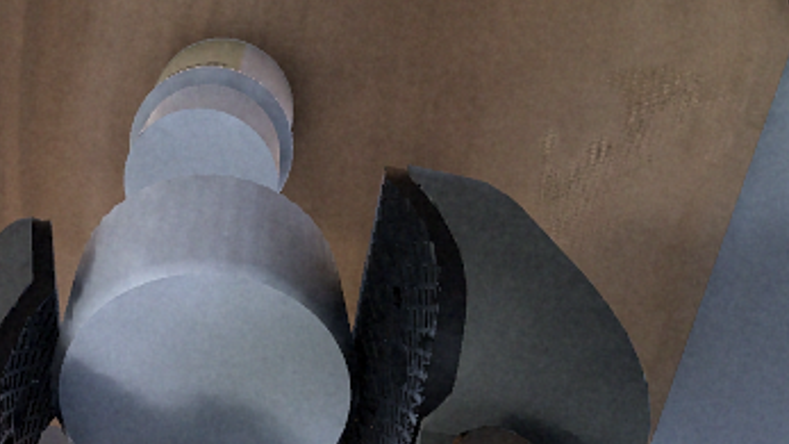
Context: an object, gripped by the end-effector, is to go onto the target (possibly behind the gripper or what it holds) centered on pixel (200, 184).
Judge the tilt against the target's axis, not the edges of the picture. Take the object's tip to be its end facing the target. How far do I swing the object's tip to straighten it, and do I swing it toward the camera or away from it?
5.1°, away from the camera
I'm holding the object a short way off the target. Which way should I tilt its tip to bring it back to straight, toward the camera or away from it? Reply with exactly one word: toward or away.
away
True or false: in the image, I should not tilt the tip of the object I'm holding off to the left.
True
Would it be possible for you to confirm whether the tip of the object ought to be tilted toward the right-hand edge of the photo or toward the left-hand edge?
It ought to be tilted toward the right-hand edge.
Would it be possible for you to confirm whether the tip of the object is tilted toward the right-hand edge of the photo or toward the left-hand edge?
It is tilted toward the left-hand edge.
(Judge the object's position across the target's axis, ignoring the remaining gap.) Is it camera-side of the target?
Yes.
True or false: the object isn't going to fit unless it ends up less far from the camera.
False
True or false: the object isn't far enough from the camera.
True
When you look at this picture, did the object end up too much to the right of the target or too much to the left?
right
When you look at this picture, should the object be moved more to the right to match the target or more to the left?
left
